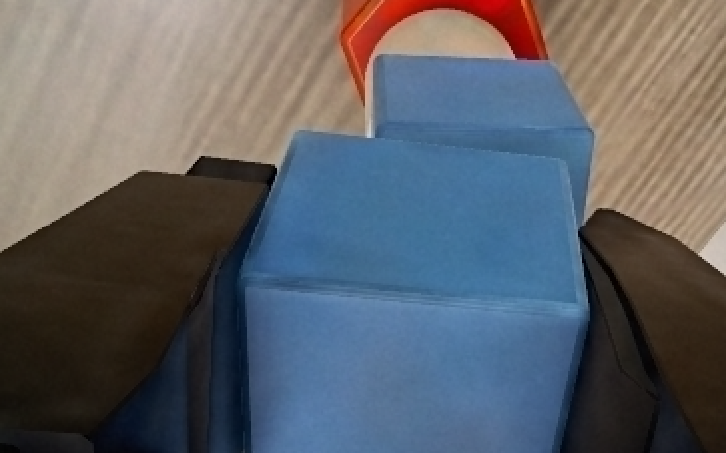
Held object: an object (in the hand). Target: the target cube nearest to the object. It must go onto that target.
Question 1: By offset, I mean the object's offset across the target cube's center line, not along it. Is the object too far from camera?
No
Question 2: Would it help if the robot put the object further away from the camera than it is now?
Yes
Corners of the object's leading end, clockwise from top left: (292, 125), (569, 156), (529, 370), (291, 348)
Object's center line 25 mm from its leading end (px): (406, 400)
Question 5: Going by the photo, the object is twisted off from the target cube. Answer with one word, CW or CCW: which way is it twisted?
CW
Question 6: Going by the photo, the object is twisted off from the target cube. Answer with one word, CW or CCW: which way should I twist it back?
CCW
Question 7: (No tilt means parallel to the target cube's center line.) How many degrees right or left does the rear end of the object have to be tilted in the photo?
7° right.
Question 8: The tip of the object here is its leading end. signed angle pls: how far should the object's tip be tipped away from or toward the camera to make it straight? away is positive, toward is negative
+3°
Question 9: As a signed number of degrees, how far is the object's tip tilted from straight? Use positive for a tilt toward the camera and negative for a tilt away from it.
+3°
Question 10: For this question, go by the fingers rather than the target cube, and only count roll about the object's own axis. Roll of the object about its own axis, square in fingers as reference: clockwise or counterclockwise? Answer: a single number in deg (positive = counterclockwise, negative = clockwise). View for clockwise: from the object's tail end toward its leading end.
1
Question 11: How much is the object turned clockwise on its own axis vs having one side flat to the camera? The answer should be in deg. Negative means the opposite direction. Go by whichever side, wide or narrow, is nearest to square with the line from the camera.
0
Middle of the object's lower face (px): (421, 258)
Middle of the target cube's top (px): (480, 230)
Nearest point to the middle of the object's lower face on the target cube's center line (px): (494, 289)
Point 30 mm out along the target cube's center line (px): (510, 358)
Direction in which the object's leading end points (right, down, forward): [-0.01, -0.57, 0.82]
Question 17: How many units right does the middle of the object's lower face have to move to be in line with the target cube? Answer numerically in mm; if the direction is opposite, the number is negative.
8
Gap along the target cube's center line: 15 mm
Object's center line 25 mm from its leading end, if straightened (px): (435, 386)
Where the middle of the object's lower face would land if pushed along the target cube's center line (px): (414, 201)
